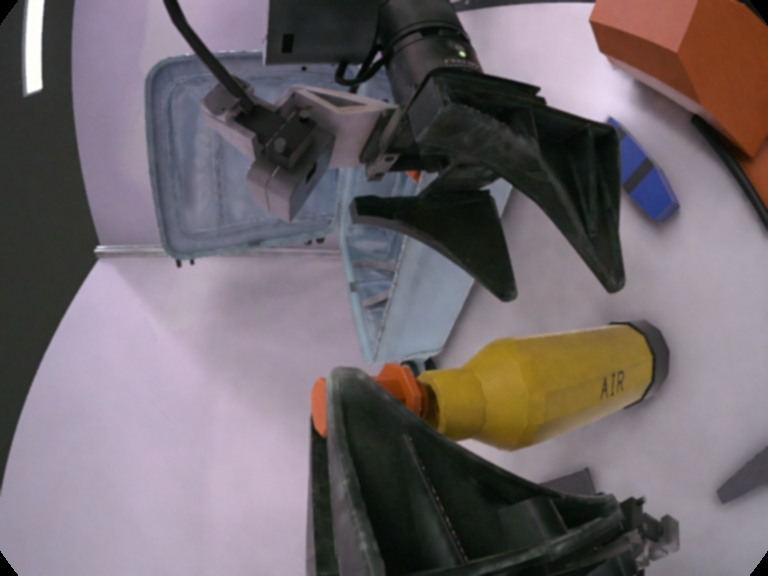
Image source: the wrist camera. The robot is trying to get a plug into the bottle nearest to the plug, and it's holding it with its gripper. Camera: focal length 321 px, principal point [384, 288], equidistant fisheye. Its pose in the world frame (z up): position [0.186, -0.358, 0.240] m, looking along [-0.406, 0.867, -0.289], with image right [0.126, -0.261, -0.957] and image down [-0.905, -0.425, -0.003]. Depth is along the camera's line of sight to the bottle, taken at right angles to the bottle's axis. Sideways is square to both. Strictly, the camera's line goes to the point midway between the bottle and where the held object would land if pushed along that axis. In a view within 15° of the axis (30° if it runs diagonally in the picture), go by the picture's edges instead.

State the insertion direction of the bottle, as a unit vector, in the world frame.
[0.00, 0.00, -1.00]

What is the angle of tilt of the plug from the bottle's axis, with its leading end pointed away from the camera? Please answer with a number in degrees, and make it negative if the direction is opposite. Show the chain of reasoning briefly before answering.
If it were straight, the plug would be seen about 69° from end-on
It's seen about 56° from end-on
Its tail end leans 69 - 56 = 13° toward the camera, so its leading end points away from the camera
Answer: +13

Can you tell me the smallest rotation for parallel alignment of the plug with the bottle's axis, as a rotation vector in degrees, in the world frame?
[-9, -10, 0]

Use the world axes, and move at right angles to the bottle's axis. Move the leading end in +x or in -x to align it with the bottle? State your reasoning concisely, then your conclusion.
Move down in the image ≈ 5.2 mm, along [-0.67, -0.74, 0.00]
Move away from the camera ≈ -0.1 mm, along [-0.74, 0.67, 0.00]
x: 5.2 × -0.67 + -0.1 × -0.74 = -3.4 mm
Answer: -x

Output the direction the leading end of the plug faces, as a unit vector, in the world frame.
[-0.17, 0.15, -0.97]

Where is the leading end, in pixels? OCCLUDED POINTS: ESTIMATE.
[415, 399]

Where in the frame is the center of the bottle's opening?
[427, 409]

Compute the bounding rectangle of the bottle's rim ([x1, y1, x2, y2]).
[416, 383, 439, 436]

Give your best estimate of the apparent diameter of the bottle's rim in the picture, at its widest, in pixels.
53 px

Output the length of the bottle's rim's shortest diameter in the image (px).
22 px

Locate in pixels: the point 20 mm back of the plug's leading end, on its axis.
[375, 403]

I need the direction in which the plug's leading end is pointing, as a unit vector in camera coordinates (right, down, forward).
[0.87, 0.09, 0.48]

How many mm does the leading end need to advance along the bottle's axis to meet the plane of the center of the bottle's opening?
5.0 mm

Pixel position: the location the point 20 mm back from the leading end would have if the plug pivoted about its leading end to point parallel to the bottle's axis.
[371, 404]

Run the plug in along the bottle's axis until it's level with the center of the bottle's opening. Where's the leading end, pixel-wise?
[425, 398]

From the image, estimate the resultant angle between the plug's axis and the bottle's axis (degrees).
13°
